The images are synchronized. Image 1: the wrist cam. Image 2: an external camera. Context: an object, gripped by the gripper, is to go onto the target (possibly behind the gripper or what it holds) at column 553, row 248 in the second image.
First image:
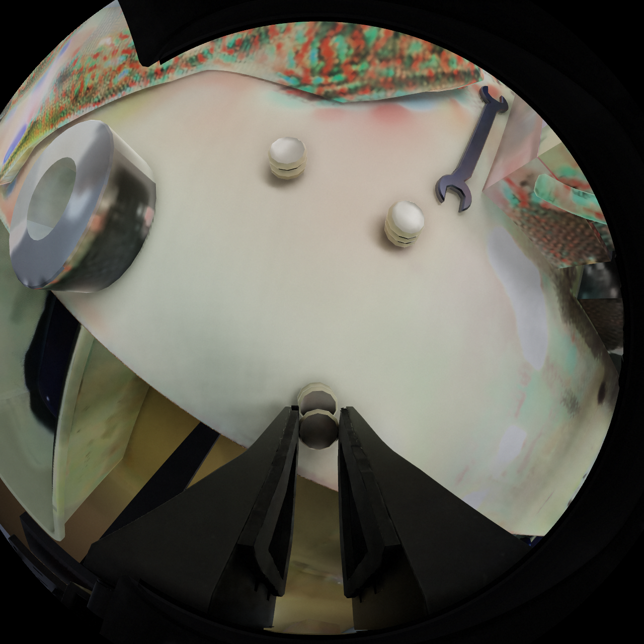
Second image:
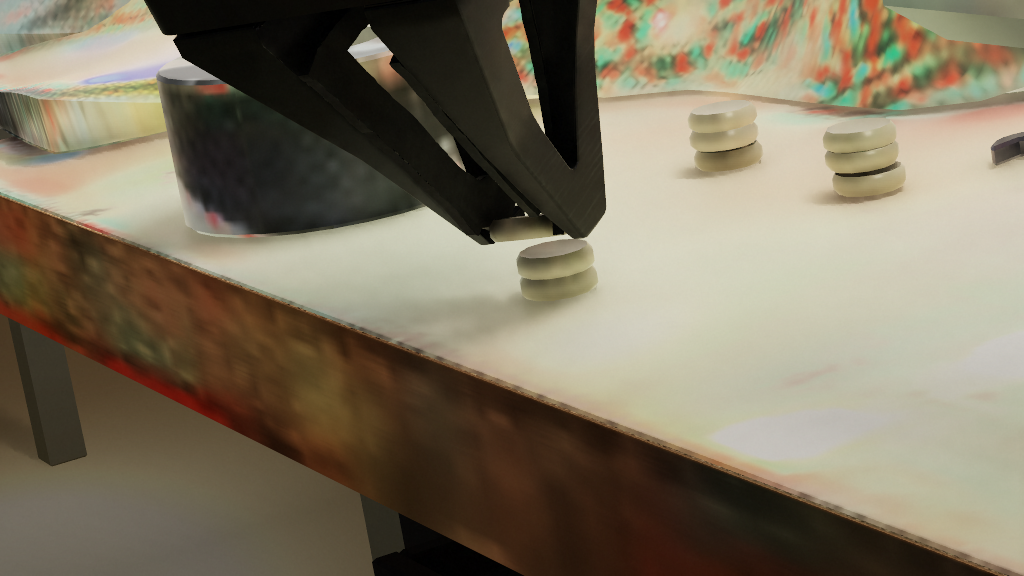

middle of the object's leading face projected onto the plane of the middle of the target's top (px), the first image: [317, 424]
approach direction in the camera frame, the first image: [-0.07, -0.04, 1.00]
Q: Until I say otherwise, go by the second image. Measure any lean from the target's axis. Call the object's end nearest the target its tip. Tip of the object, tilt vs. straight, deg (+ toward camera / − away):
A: 11°
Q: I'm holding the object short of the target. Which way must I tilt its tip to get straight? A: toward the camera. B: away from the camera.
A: B
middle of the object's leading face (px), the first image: [318, 428]
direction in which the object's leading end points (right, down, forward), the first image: [-0.02, 0.16, 0.99]
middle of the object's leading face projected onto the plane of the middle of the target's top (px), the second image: [534, 258]
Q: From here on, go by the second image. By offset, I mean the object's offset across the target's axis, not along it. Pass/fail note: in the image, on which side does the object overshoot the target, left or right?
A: Left
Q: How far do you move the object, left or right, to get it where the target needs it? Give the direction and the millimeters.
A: 4.1 mm right
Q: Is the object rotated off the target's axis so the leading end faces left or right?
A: left
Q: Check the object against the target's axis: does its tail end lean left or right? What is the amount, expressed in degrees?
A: right, 3°
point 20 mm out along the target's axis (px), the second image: [537, 154]
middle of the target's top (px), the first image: [318, 407]
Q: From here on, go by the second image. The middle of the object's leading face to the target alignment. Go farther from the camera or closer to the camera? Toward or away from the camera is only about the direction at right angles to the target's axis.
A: farther
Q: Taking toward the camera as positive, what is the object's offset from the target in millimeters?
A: 6.1 mm
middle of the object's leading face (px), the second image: [531, 238]
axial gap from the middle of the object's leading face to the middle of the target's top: 4.4 mm
